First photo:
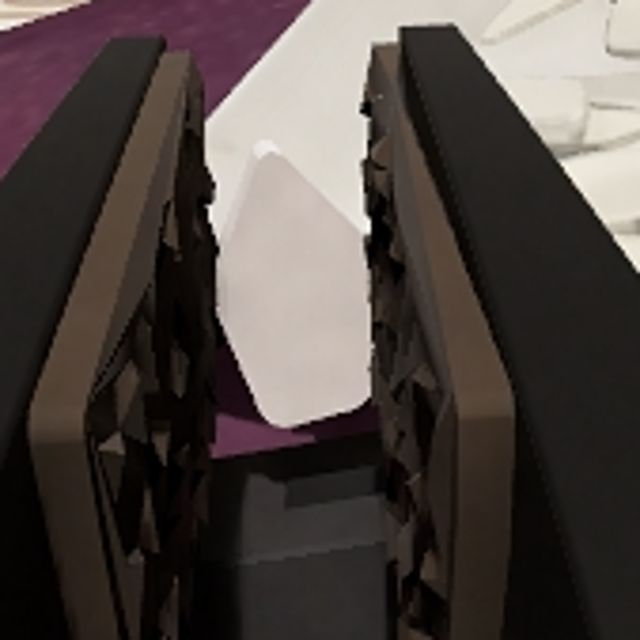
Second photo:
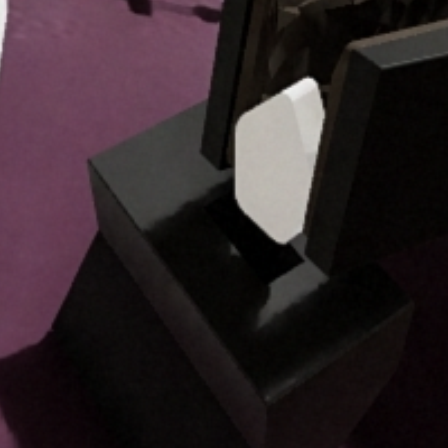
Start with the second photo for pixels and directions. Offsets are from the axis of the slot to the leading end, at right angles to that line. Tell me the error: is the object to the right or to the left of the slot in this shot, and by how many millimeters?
To the right, 2.2 millimeters
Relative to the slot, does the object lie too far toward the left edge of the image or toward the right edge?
It lies too far toward the right edge.
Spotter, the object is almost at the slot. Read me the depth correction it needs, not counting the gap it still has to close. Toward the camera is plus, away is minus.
-2.4 mm
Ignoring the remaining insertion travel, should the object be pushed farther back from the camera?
Yes.
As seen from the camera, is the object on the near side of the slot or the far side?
near
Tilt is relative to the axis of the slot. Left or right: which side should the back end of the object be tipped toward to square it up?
Left
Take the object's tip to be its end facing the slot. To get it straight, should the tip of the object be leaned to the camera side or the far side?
Lean it 7° to the far side.
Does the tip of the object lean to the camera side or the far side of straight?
It leans to the camera side, by 7°.
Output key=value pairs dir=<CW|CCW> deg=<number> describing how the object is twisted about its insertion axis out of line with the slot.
dir=CCW deg=9
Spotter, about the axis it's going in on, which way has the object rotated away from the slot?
Counterclockwise
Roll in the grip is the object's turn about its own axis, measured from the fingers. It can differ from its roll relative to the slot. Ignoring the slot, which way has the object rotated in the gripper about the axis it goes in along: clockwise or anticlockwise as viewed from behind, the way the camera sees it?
anticlockwise
